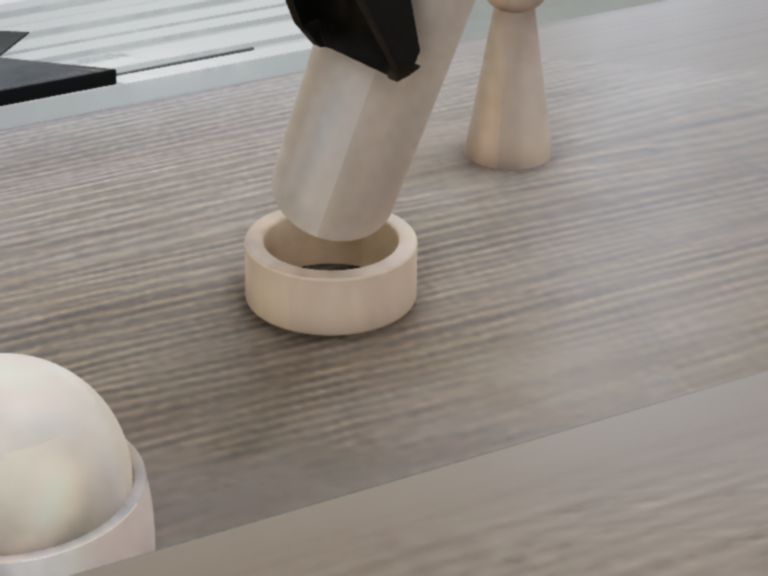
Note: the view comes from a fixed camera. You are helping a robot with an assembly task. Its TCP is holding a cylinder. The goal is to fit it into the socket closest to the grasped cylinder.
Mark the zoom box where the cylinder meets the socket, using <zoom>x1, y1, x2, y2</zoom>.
<zoom>170, 0, 640, 470</zoom>
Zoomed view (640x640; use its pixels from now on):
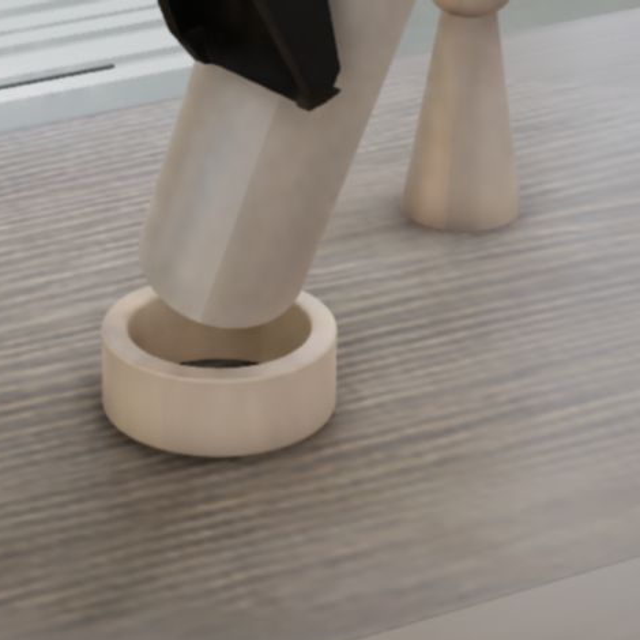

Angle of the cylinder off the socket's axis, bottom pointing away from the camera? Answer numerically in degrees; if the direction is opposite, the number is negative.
29

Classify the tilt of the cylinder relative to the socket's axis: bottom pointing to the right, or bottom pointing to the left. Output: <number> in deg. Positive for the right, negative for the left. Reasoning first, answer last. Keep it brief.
Bottom at (221, 258)
30 mm back along its center line: (259, 153)
If it were straight, that would be at (222, 95)
The difference has a component of 36.6 px to the right
At about 6.08 px/mm, that's 36.6 / 6.08 = 6.0 mm
Its rear end leans asin(6.0 / 30) = 12° that way, so its bottom points to the left
So: -12

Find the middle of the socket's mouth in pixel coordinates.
(219, 324)

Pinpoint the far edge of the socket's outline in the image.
(219, 283)

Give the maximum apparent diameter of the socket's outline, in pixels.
184 px

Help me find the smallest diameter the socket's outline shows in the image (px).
82 px

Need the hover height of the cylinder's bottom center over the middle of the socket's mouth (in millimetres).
12.6 mm

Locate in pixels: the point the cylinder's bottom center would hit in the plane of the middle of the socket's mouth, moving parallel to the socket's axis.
(221, 324)
